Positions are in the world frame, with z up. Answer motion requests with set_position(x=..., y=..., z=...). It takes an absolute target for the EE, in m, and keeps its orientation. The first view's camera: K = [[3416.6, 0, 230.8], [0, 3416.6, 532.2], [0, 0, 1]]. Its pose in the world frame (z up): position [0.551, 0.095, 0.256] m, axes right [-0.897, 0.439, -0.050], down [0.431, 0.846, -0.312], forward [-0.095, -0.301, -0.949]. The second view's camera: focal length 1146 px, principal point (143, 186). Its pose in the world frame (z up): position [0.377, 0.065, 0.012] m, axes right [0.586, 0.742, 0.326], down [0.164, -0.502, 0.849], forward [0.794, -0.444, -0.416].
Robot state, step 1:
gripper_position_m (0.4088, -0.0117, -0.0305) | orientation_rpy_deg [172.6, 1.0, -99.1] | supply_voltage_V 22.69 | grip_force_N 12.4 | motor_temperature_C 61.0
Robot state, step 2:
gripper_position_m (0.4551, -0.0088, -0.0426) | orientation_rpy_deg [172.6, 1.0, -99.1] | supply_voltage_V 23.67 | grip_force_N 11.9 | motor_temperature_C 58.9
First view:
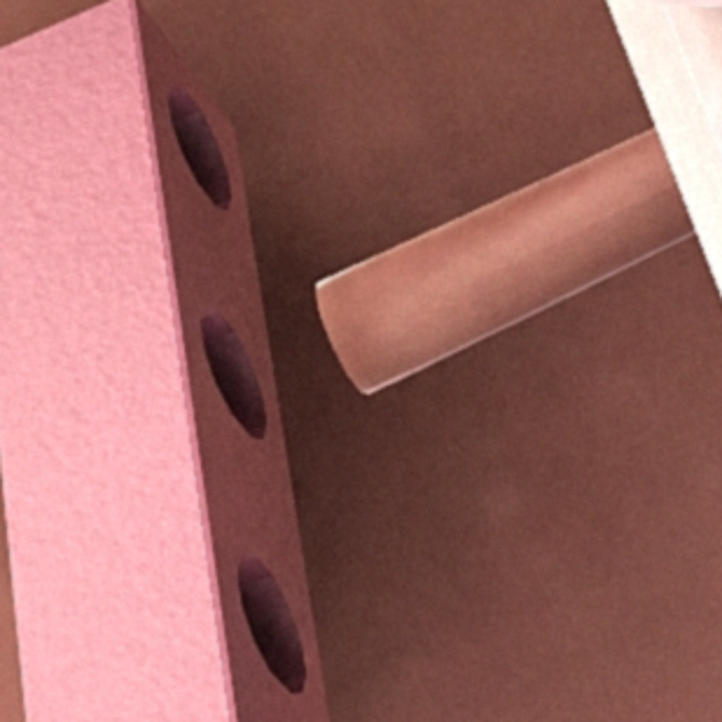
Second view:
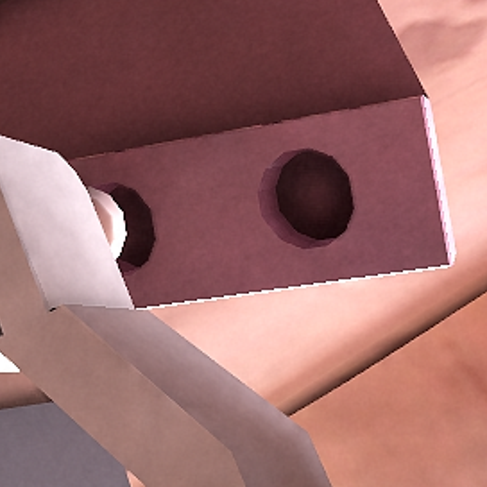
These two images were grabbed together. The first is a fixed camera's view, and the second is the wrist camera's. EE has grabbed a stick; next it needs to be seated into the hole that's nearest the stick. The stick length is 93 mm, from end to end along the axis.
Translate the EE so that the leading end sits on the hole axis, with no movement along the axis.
set_position(x=0.4553, y=-0.0093, z=-0.0419)

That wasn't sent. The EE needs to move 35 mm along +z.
set_position(x=0.4551, y=-0.0088, z=-0.0076)

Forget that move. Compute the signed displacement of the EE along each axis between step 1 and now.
(0.0463, 0.0029, -0.0121)
